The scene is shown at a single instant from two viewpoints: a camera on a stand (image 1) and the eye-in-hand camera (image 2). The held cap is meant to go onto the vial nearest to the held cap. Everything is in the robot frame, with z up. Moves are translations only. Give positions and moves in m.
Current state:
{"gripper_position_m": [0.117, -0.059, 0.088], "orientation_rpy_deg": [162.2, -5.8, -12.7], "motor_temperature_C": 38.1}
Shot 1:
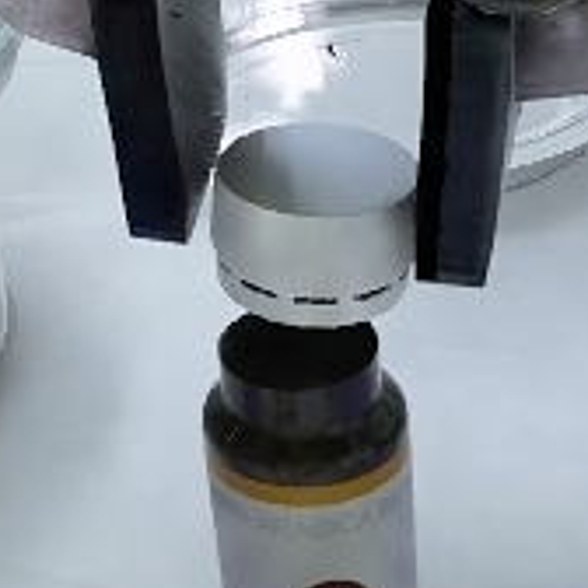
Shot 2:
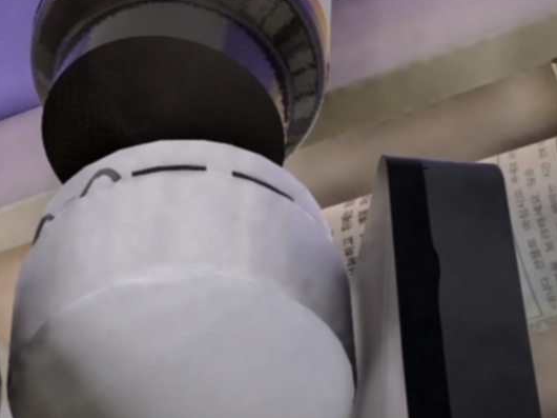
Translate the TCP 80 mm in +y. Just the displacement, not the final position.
[0.000, 0.080, 0.000]
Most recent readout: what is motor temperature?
38.1 C
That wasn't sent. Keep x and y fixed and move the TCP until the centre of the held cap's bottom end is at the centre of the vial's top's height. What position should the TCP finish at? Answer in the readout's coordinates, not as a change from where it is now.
[0.117, -0.059, 0.077]
